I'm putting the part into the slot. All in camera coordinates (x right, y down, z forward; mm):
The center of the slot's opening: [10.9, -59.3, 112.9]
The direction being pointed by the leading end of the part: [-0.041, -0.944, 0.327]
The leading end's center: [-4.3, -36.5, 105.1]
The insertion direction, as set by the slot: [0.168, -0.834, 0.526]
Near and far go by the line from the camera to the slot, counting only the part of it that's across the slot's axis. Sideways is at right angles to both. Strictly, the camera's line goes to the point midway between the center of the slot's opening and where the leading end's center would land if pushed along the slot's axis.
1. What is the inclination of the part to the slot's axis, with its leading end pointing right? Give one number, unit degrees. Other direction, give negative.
-14
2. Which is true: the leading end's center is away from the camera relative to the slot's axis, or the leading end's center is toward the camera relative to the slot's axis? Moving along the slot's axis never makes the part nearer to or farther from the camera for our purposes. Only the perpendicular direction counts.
Away
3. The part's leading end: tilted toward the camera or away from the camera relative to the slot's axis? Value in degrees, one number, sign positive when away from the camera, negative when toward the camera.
-11
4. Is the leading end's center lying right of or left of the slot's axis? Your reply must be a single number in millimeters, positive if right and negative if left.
-9.8
